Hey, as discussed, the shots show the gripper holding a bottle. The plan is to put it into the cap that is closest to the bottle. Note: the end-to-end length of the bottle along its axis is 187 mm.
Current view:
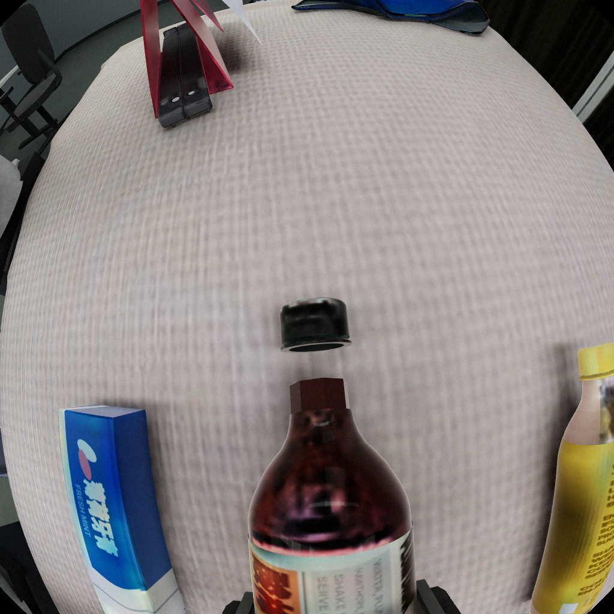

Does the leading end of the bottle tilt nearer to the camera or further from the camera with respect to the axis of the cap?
Further
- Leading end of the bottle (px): (318, 384)
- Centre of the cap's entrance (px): (316, 348)
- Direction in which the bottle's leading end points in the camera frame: [-0.07, -0.87, 0.48]
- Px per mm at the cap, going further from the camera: 0.3
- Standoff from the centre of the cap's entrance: 15.2 mm
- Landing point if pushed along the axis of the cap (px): (315, 348)
